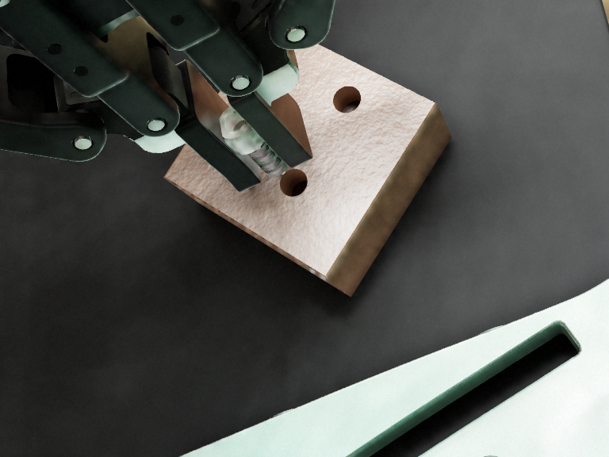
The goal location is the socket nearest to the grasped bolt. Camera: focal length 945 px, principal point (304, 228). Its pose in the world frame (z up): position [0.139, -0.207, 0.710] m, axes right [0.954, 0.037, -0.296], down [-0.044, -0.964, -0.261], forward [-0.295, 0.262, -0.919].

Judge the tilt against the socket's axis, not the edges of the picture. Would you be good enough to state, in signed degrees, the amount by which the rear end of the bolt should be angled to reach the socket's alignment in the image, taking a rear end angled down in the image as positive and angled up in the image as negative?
+11°
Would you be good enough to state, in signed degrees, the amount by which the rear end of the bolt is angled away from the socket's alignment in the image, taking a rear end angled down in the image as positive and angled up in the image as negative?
-11°
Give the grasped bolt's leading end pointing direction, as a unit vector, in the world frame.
[0.15, -0.18, -0.97]
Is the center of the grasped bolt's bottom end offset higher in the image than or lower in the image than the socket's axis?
Higher
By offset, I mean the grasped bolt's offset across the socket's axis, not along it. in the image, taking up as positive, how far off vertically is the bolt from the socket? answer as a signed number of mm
+2.0 mm
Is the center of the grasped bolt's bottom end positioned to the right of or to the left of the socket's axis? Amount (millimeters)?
1.6 mm left
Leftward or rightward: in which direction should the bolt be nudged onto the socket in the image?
Rightward
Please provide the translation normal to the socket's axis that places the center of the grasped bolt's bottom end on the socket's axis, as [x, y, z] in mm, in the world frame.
[1.7, -1.9, 0.0]
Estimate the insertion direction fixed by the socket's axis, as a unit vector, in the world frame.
[0.00, 0.00, -1.00]
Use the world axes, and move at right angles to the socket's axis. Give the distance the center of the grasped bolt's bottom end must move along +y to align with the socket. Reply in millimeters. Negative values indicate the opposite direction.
-1.9
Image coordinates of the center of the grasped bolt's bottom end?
(276, 165)
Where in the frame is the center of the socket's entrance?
(293, 182)
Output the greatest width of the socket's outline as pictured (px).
29
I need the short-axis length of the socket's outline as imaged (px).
26
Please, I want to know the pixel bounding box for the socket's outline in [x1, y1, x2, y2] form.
[279, 168, 307, 196]
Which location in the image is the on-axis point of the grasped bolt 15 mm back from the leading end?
(252, 139)
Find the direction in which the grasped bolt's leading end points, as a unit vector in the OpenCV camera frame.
[0.43, 0.42, 0.80]
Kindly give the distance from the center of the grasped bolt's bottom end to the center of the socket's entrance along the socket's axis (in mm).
11.1
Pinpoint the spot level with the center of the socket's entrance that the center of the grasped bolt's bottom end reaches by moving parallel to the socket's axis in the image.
(288, 177)
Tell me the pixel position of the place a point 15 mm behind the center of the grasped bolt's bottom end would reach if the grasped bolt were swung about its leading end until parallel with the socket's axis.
(258, 147)
